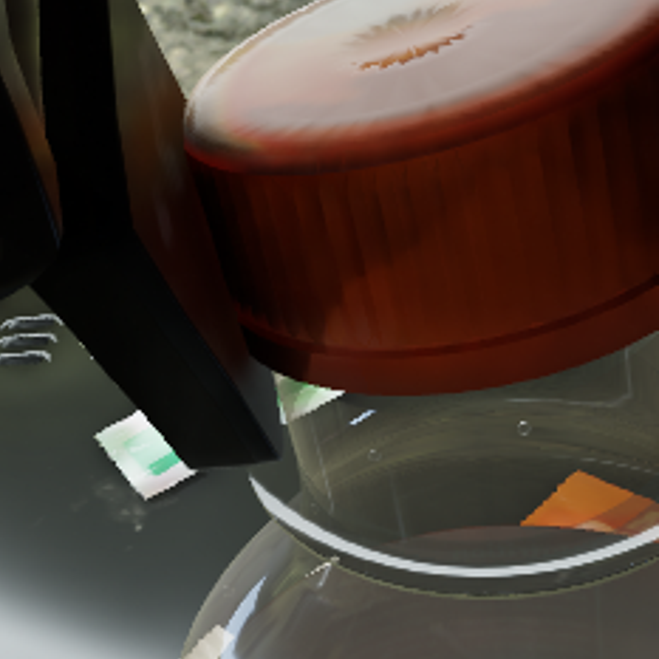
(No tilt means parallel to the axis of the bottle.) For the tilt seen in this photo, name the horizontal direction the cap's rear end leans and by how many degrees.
Left, 2°

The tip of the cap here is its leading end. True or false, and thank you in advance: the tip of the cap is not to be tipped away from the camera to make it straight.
False
